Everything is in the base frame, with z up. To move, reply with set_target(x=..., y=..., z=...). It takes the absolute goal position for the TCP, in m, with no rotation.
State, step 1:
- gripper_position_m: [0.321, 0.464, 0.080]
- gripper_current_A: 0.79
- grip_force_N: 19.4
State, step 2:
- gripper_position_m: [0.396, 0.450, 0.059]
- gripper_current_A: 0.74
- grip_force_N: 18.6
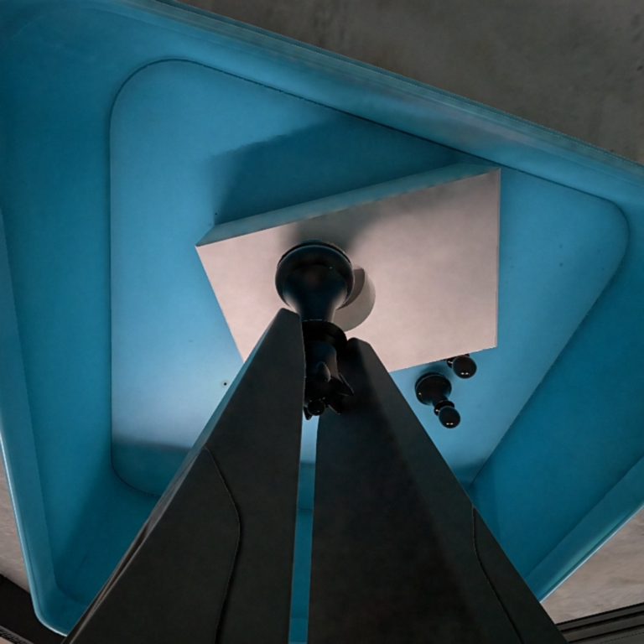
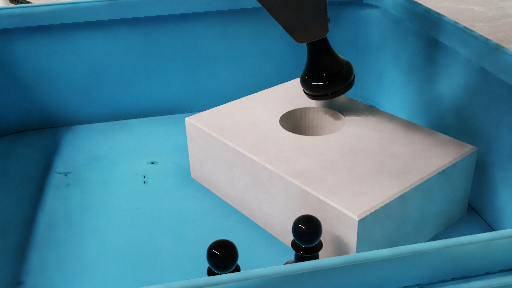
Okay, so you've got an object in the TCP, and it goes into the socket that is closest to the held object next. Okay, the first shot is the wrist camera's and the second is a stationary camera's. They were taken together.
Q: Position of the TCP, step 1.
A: [0.321, 0.464, 0.080]
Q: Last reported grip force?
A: 18.6 N
